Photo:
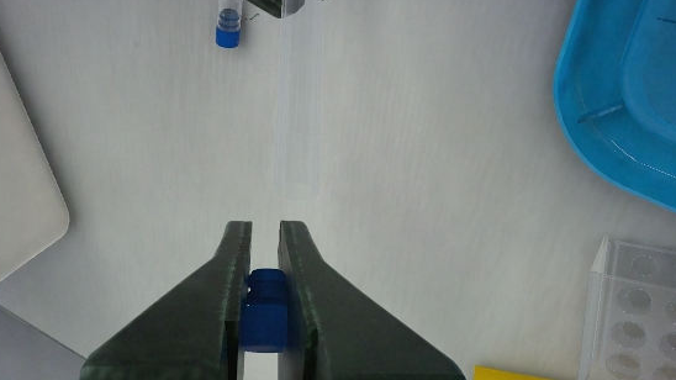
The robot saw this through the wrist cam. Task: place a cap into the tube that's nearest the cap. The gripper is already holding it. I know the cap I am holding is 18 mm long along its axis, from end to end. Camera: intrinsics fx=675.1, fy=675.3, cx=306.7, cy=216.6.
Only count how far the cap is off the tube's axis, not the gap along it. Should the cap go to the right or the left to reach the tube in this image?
The right
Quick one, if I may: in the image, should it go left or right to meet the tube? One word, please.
right
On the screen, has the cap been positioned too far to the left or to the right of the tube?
It has been positioned too far to the left.
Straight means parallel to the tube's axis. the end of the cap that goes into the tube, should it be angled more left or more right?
right
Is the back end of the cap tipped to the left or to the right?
right
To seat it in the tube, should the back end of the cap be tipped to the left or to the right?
left
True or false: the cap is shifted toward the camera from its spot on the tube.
True
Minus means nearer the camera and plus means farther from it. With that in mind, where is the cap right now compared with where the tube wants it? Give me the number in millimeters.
-3.1 mm
